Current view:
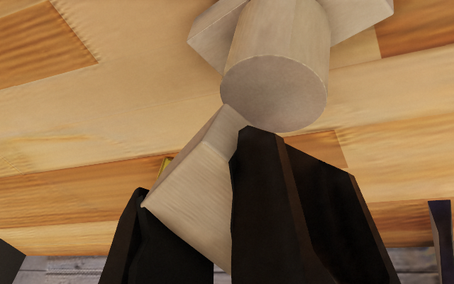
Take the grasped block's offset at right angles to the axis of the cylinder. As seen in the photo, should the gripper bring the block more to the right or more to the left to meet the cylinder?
It should bring it more to the right.
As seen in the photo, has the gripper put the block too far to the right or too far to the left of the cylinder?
It has put it too far to the left.
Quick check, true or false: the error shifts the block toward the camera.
False
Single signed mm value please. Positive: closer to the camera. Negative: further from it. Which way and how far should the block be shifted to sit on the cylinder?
2.3
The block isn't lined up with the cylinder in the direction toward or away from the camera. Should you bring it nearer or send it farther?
Nearer
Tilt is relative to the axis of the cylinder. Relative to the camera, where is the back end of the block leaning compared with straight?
Toward the camera
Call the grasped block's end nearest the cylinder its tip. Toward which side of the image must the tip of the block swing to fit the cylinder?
Left
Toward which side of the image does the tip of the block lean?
Right
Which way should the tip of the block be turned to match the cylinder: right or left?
Left
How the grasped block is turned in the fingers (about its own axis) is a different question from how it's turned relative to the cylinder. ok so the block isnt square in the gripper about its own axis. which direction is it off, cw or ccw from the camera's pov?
ccw
